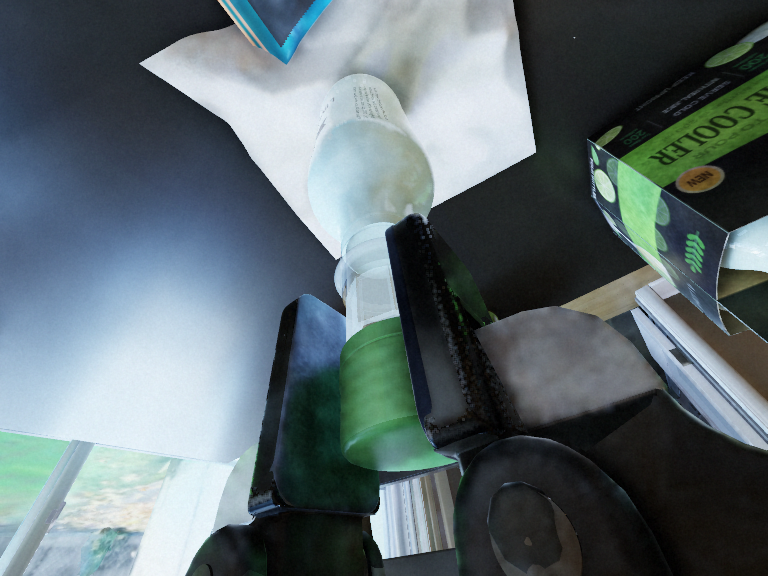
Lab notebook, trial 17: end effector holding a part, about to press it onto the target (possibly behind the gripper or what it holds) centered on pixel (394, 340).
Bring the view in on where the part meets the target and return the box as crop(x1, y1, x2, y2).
crop(310, 220, 580, 490)
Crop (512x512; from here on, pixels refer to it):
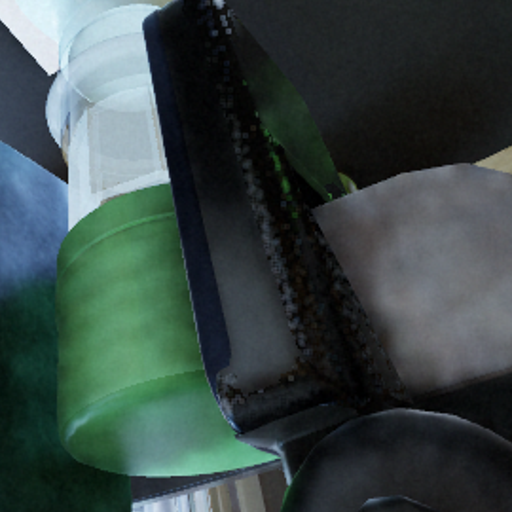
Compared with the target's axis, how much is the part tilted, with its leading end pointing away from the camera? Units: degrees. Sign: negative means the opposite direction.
1
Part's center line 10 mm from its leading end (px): (195, 351)
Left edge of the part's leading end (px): (59, 276)
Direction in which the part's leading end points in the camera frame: [-0.09, -0.70, 0.71]
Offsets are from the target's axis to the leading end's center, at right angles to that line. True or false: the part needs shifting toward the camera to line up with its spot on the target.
False
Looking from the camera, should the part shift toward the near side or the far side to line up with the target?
Far side
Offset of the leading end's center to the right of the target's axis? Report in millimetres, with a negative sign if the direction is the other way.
1.6
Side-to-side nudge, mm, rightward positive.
-1.6 mm
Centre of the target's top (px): (160, 229)
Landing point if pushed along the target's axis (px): (173, 218)
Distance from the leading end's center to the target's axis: 2.3 mm
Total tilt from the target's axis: 1 degree
